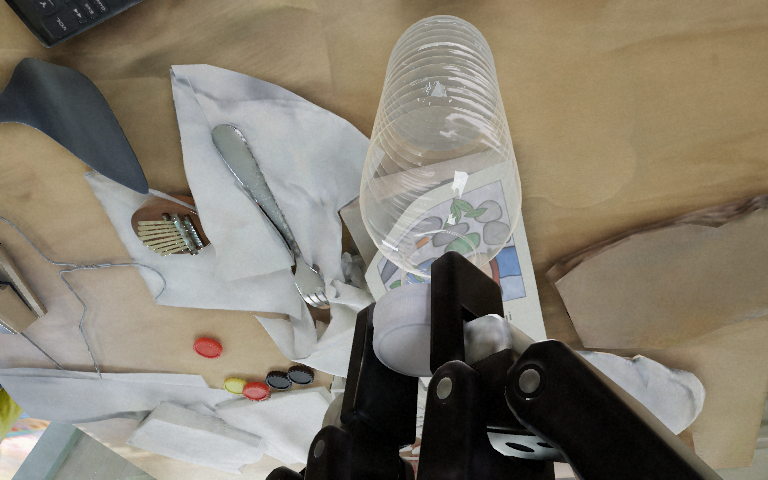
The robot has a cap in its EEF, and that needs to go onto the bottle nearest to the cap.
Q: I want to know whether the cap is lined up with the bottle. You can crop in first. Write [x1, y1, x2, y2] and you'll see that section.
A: [330, 130, 550, 350]
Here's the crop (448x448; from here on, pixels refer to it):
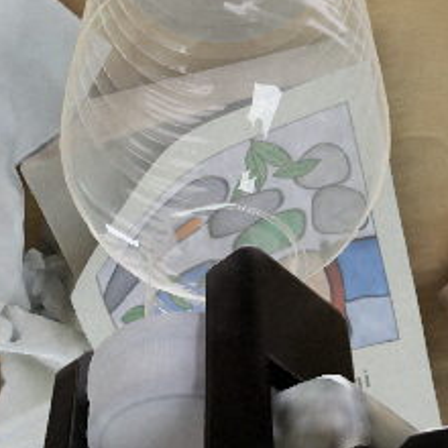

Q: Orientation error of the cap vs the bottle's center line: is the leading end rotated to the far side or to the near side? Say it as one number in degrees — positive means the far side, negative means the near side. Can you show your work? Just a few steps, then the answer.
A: If it were straight, the cap would be seen about 50° from end-on
It's seen about 51° from end-on
Its rear end leans 51 - 50 = 1° to the far side, so its leading end points to the near side
Answer: -1

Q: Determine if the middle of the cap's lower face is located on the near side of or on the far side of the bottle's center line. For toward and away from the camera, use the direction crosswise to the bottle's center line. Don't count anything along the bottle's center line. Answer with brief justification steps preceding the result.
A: Leading end at [189, 379], bottle at [221, 275]
Gap along the axis ≈ 24.4 mm
Pushed straight on, it lands at [194, 261]
Its miss has a component of 12.7 px to the near side
Scale that way ≈ 4.53 px/mm
Offset = 12.7 / 4.53 = 2.8 mm
Answer: near side
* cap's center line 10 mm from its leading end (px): [188, 438]
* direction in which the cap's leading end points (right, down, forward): [0.08, -0.66, 0.75]
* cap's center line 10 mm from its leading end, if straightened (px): [186, 438]
